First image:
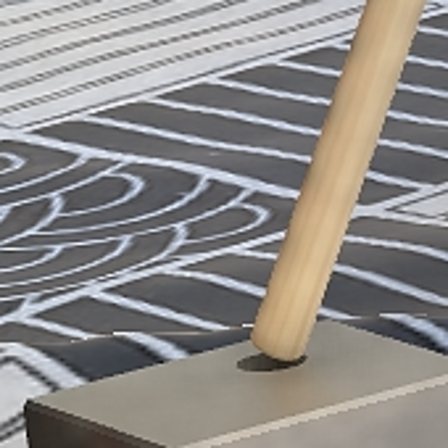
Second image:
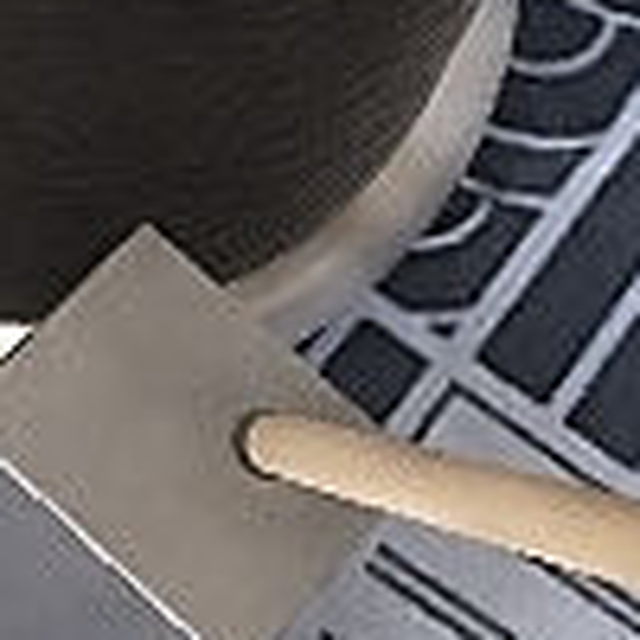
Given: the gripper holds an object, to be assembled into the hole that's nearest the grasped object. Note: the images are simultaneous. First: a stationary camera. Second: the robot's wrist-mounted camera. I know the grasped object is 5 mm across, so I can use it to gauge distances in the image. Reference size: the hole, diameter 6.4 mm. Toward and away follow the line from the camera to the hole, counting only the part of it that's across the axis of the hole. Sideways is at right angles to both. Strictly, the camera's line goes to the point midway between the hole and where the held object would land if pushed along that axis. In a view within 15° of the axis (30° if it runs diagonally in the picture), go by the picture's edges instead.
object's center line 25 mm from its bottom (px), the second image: [338, 460]
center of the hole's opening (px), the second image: [268, 443]
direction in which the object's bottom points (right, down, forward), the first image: [-0.28, 0.88, 0.39]
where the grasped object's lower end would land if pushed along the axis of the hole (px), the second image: [272, 447]
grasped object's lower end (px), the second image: [274, 442]
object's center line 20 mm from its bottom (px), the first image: [345, 146]
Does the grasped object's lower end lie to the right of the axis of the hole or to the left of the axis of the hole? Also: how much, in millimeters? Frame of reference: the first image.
0 mm
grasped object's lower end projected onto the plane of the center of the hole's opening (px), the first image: [276, 360]
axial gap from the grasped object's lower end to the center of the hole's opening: 1 mm
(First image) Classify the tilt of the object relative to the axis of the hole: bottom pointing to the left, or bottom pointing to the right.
left
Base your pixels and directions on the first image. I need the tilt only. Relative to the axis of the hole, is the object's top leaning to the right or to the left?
right
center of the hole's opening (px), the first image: [271, 361]
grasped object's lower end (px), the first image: [275, 350]
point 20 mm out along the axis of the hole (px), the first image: [247, 140]
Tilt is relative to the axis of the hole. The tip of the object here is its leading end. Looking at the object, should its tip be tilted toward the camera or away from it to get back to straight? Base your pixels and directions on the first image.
toward
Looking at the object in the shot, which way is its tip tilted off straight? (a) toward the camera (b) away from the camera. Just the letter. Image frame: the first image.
b
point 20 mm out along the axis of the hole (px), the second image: [321, 347]
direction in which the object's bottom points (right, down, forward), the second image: [-0.17, 0.11, 0.98]
